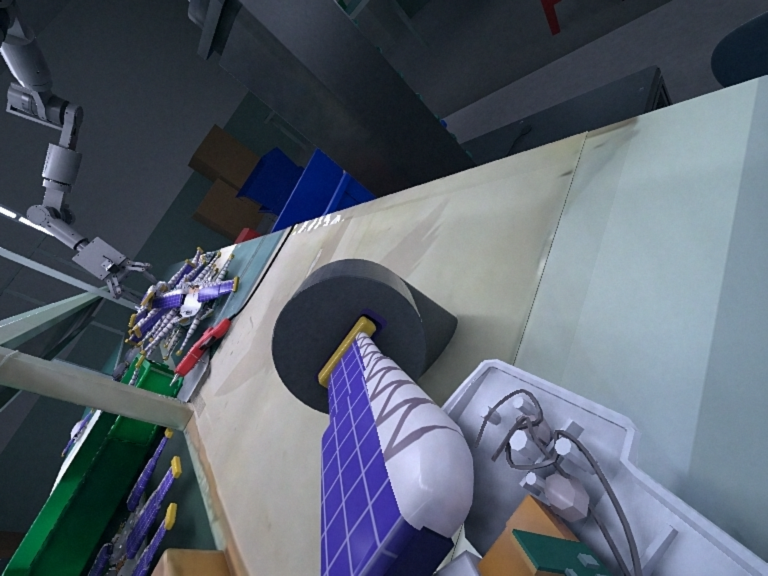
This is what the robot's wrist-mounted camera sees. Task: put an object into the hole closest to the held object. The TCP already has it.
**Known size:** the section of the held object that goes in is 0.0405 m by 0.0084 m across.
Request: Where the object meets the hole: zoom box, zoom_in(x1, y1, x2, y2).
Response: zoom_in(150, 136, 590, 576)
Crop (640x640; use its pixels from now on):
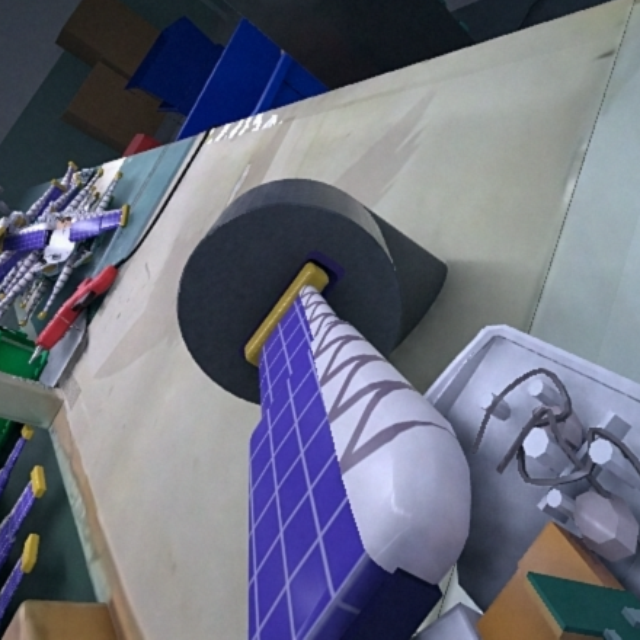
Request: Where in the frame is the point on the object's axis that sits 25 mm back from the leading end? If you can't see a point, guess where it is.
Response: (293, 337)
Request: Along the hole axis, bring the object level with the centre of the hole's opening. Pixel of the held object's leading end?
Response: (285, 305)
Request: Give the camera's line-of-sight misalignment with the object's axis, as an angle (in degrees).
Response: 22
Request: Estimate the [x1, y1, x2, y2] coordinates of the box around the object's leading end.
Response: [242, 259, 325, 358]
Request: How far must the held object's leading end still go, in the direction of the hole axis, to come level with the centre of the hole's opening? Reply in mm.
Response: 4 mm
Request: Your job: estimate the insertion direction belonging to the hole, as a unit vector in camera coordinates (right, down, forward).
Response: [-0.03, -0.27, 0.96]
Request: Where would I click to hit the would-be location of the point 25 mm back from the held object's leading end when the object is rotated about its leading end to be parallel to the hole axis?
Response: (278, 343)
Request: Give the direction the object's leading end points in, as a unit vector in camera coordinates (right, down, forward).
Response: [-0.22, -0.19, 0.96]
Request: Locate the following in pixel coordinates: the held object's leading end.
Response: (284, 309)
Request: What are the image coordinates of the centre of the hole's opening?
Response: (290, 312)
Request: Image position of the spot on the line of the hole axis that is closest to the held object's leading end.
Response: (289, 317)
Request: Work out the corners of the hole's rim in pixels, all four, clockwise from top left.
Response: (310, 256), (340, 275), (272, 366), (242, 348)
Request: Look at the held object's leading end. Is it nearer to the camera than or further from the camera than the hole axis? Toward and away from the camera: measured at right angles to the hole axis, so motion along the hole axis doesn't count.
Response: nearer
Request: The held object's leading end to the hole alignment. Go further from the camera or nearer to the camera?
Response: further
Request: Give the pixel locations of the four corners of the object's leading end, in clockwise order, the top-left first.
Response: (308, 259), (325, 271), (261, 358), (242, 348)
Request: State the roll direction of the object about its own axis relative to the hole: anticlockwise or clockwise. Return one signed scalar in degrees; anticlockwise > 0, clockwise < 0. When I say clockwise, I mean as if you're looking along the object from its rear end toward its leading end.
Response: -3
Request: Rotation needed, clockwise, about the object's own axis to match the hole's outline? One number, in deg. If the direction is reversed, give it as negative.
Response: -3
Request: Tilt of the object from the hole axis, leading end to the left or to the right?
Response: left
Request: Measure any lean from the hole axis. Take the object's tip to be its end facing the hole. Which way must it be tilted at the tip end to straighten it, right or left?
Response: right
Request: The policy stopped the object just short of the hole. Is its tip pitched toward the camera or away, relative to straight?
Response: Its tip is pitched away from the camera.
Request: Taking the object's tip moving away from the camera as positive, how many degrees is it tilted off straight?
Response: 6°
